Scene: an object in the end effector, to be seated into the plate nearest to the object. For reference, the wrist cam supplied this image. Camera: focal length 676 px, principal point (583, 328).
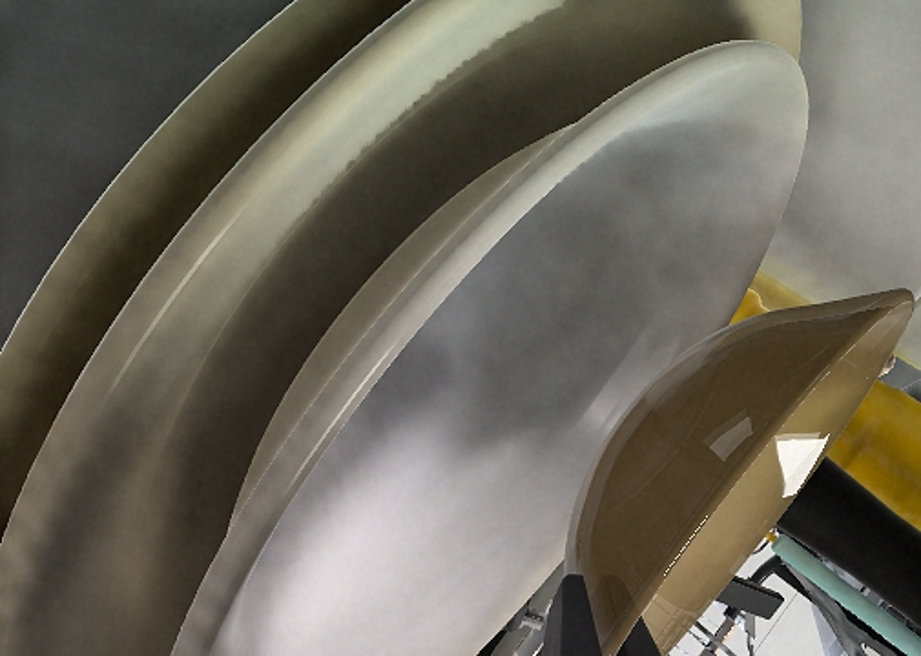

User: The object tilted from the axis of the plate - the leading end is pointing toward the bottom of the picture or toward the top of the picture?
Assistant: Up
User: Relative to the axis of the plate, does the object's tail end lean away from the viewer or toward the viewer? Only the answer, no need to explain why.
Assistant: Toward
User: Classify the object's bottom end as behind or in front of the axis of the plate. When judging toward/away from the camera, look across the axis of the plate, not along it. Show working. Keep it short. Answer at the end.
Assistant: Leading end at (651, 428), plate at (574, 448)
Gap along the axis ≈ 9.2 mm
Pushed straight in, it lands at (622, 406)
Its miss has a component of 13.0 px away from the viewer
Scale that way ≈ 0.91 px/mm
Offset = 13.0 / 0.91 = 14.3 mm
Final answer: Behind
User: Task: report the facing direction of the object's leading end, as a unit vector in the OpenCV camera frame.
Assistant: [-0.72, -0.54, 0.43]
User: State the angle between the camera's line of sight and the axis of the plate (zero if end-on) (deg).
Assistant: 77°
